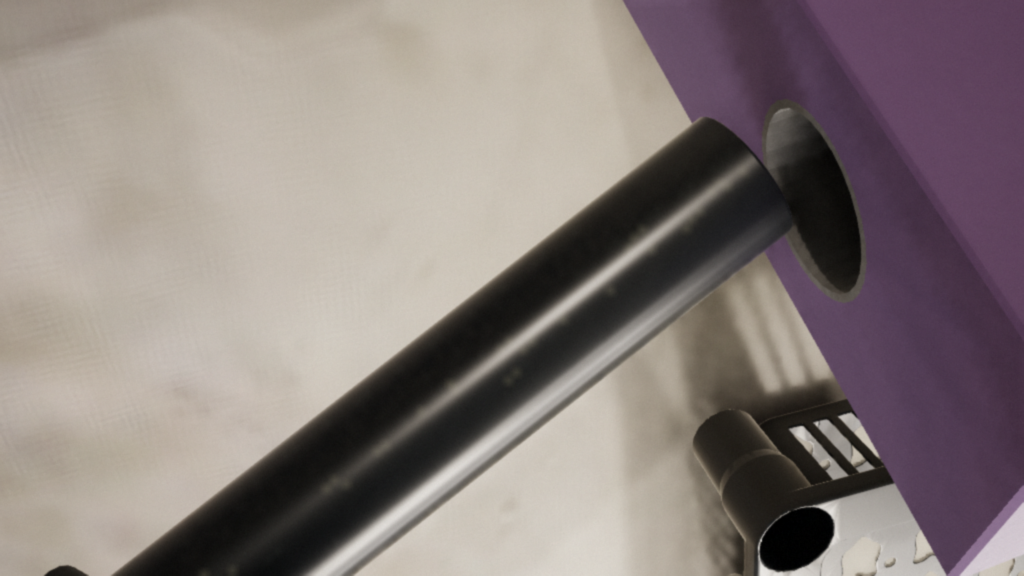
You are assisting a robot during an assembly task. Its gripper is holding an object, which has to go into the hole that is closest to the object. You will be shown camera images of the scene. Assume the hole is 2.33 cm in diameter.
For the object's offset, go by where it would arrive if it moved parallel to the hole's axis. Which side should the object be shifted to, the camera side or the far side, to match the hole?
The camera side, 1 mm.

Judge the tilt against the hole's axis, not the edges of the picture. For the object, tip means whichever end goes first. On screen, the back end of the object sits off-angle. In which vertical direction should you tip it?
Up

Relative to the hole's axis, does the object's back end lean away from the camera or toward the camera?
away

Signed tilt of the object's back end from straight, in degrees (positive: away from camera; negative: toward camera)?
+3°

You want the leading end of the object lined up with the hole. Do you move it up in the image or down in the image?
down

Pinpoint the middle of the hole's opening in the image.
x=810, y=201

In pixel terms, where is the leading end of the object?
x=744, y=174

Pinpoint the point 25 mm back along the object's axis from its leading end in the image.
x=581, y=301

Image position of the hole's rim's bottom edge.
x=842, y=294

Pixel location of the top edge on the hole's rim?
x=779, y=109

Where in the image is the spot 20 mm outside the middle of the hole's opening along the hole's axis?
x=657, y=255

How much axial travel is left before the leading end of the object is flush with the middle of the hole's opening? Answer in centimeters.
0.6 cm

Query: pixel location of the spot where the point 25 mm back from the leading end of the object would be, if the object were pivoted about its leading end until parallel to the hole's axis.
x=550, y=240

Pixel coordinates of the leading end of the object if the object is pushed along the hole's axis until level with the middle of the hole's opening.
x=793, y=157

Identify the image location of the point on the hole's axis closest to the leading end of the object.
x=762, y=218

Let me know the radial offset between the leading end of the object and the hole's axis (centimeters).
0.6
